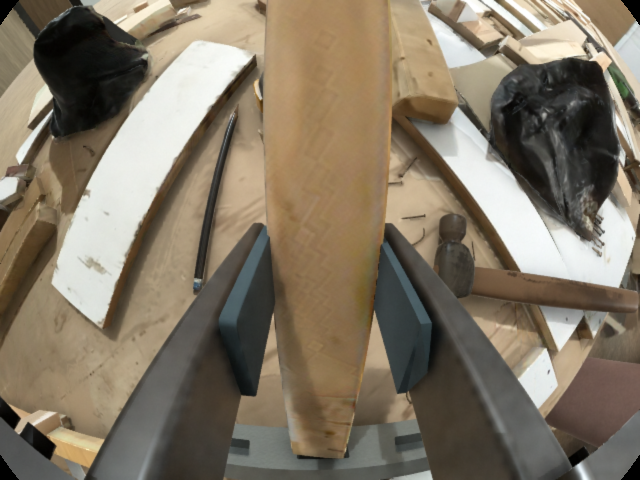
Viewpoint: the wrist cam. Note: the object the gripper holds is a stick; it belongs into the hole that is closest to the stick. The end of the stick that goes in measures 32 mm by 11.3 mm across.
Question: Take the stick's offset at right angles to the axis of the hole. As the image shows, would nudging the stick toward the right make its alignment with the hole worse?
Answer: No
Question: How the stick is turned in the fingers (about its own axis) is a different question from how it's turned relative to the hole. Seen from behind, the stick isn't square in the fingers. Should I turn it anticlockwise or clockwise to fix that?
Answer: anticlockwise
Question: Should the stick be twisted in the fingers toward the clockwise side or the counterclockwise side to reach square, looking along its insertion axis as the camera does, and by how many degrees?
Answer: the counterclockwise side, 7 degrees
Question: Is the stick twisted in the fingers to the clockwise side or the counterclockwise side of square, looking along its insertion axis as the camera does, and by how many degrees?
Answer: the clockwise side, 7 degrees
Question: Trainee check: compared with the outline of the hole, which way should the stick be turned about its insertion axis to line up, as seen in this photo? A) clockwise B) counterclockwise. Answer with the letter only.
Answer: B
